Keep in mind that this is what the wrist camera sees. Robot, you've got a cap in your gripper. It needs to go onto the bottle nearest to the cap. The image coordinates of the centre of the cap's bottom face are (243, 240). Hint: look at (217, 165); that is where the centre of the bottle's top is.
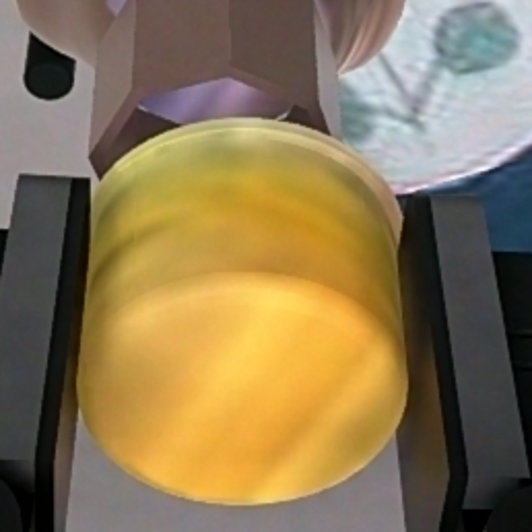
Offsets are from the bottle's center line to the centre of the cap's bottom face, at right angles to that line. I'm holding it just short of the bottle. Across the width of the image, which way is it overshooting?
To the right.
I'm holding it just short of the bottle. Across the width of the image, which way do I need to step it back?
To the left.
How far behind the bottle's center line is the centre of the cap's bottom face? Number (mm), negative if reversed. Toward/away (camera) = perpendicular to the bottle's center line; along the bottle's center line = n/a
1.9
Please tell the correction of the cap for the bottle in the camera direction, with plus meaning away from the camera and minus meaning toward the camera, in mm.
-1.9 mm
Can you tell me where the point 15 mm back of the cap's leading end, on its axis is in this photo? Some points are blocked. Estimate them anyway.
(243, 348)
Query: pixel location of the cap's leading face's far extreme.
(242, 351)
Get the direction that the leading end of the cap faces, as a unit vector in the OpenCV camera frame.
[-0.03, -0.62, 0.79]
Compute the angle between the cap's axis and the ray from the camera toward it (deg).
43
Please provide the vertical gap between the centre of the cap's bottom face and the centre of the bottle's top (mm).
9.2
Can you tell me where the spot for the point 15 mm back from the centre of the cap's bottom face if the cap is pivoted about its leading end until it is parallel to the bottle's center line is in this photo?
(244, 350)
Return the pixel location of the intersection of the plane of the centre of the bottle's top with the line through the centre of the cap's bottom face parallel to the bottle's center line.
(243, 178)
